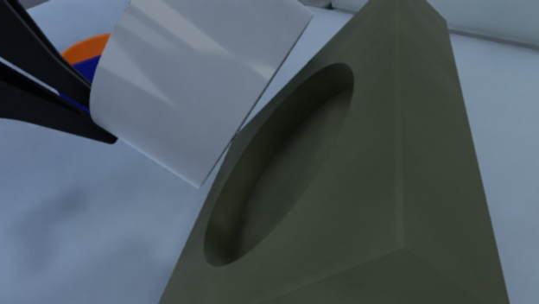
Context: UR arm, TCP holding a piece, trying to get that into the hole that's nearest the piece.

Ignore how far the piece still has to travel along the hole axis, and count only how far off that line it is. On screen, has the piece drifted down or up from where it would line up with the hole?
Up
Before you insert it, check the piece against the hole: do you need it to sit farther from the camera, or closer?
Closer
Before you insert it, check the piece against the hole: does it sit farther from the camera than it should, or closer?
Farther
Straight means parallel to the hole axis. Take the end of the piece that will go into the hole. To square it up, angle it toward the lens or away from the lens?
Away from the lens
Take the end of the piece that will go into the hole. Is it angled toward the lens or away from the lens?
Toward the lens
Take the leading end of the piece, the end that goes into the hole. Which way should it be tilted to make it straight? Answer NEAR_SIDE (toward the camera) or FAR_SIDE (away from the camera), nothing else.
FAR_SIDE
